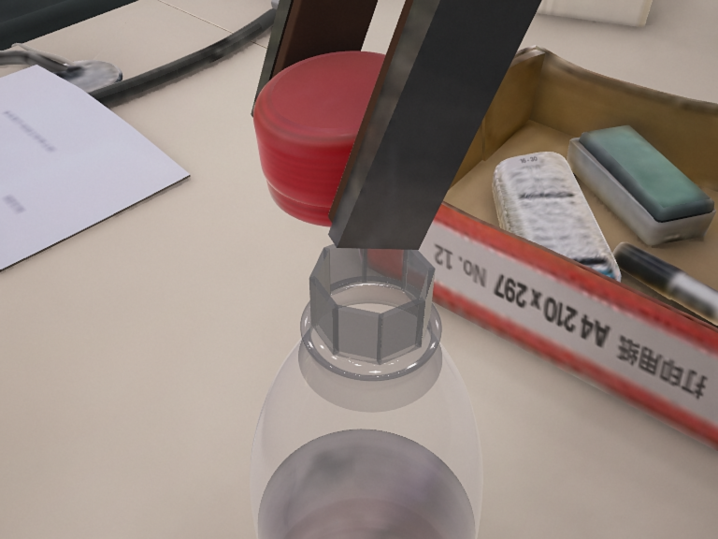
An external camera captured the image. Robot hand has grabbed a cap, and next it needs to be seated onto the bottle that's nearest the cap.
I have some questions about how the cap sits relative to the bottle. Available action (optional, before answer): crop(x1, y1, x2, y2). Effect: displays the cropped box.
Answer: crop(150, 0, 580, 430)
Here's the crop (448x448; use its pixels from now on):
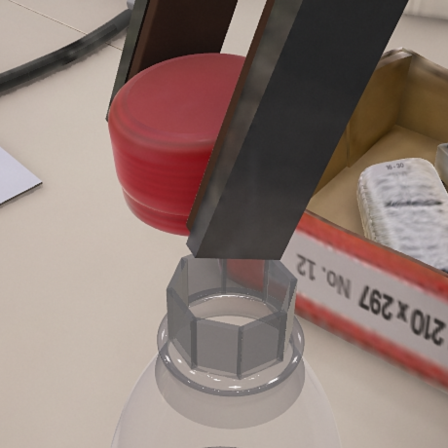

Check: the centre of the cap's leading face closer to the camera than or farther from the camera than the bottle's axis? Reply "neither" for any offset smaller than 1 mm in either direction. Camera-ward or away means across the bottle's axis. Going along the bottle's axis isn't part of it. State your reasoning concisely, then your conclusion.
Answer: Lower end at (210, 180), bottle at (232, 284)
Gap along the axis ≈ 26.7 mm
Pushed straight on, it lands at (209, 289)
Its miss has a component of 5.3 px closer to the camera
Scale that way ≈ 3.32 px/mm
Offset = 5.3 / 3.32 = 1.6 mm
So: closer

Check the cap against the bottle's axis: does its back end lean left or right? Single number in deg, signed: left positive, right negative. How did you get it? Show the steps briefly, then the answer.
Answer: Lower end at (210, 180)
10 mm back along its center line: (204, 134)
If it were straight, that would be at (210, 133)
The difference has a component of 6.0 px left
At about 5.79 px/mm, that's 6.0 / 5.79 = 1.0 mm
Its back end leans asin(1.0 / 10) = 6° that way, so its lower end points right
So: 6

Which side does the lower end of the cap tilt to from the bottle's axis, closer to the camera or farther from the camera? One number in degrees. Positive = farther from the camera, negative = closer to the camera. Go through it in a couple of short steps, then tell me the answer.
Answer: If it were straight, the cap would be seen about 55° from end-on
It's seen about 53° from end-on
Its back end leans 55 - 53 = 2° closer to the camera, so its lower end points farther from the camera
So: 2

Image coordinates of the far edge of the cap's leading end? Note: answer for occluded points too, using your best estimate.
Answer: (211, 131)

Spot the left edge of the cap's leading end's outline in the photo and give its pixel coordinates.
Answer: (123, 186)

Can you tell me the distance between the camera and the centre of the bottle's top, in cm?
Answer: 16.6 cm

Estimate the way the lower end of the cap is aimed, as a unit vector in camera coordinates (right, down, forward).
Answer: [0.09, 0.72, 0.69]
